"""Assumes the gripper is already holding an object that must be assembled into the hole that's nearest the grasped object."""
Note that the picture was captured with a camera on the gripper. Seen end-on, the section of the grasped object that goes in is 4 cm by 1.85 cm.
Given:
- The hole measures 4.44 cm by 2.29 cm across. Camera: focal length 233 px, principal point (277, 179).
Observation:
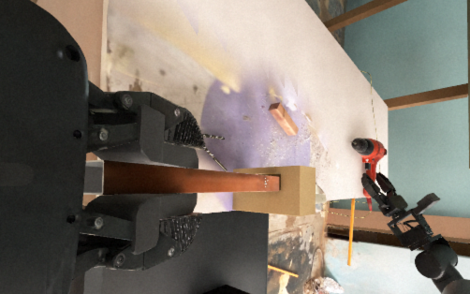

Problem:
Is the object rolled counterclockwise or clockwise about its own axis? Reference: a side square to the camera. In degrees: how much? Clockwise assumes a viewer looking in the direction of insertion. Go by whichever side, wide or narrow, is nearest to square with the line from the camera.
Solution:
Counterclockwise, 2.0°
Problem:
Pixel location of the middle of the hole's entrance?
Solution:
(267, 181)
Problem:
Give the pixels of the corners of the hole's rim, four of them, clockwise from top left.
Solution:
(254, 173), (280, 172), (280, 190), (254, 190)
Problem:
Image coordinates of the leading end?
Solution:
(265, 183)
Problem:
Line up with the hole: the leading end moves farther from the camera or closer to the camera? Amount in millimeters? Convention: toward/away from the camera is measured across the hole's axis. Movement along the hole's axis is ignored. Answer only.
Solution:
Farther, 2.0 mm
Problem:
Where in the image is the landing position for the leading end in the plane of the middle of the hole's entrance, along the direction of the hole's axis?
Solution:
(268, 184)
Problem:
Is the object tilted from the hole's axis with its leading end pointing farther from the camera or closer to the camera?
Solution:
Farther
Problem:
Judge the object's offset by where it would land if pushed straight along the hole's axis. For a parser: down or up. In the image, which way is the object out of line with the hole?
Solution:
down
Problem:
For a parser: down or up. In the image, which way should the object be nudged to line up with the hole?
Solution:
up
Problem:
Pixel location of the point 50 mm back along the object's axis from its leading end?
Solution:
(242, 183)
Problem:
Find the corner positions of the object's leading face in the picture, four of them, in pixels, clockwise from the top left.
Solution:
(253, 177), (279, 176), (279, 191), (252, 190)
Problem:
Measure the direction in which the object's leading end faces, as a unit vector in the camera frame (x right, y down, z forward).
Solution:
[0.48, 0.03, 0.88]
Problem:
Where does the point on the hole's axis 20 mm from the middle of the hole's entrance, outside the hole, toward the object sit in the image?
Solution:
(257, 181)
